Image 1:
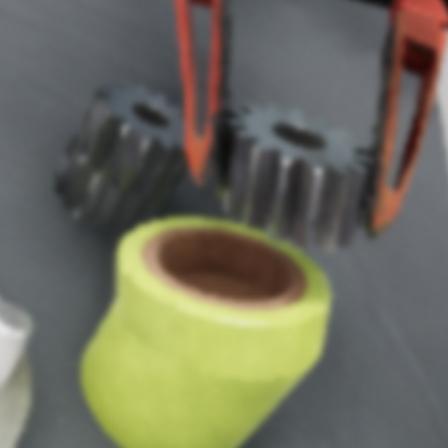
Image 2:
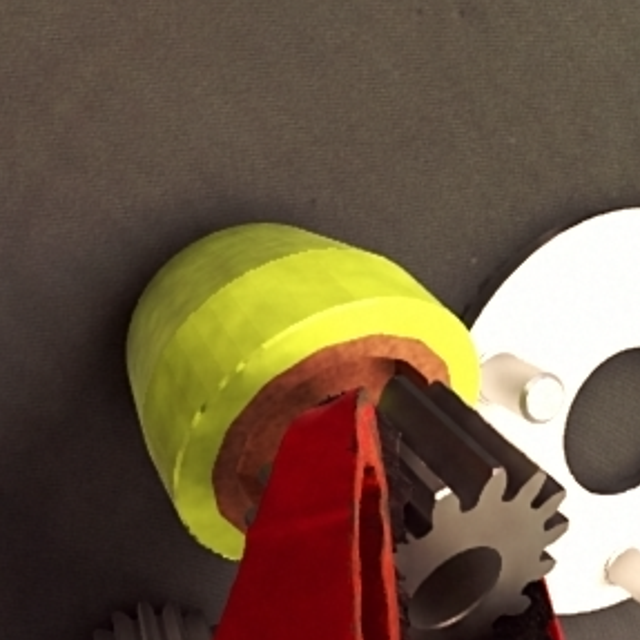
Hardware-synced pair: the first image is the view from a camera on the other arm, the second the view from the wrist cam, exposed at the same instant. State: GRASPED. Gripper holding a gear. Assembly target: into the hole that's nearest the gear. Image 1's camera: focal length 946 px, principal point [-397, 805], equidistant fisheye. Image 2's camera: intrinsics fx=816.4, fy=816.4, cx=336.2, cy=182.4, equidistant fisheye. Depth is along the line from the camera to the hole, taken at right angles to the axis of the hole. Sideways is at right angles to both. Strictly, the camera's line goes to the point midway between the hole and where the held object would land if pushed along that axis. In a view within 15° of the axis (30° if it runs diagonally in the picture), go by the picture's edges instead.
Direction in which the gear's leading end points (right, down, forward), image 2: [-0.47, -0.32, 0.83]
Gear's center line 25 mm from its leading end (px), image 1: [299, 136]
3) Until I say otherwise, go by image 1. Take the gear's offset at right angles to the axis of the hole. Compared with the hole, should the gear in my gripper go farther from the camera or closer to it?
It should go farther from the camera.
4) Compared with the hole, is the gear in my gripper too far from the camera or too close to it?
It's too close to the camera.
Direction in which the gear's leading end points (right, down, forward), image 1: [0.29, 0.42, 0.86]
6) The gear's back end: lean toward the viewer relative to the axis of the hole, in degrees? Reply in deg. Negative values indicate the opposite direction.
3
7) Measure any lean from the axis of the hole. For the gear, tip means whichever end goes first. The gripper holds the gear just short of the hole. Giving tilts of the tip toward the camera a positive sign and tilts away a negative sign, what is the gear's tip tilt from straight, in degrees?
-3°
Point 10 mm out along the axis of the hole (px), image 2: [365, 480]
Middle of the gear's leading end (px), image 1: [287, 212]
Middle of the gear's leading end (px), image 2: [366, 486]
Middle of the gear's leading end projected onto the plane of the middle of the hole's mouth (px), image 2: [300, 399]
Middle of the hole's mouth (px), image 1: [224, 265]
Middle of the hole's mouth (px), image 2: [339, 446]
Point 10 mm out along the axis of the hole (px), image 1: [226, 236]
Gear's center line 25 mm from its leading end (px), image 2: [454, 588]
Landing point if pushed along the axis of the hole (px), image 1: [280, 283]
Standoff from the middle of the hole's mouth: 23.9 mm
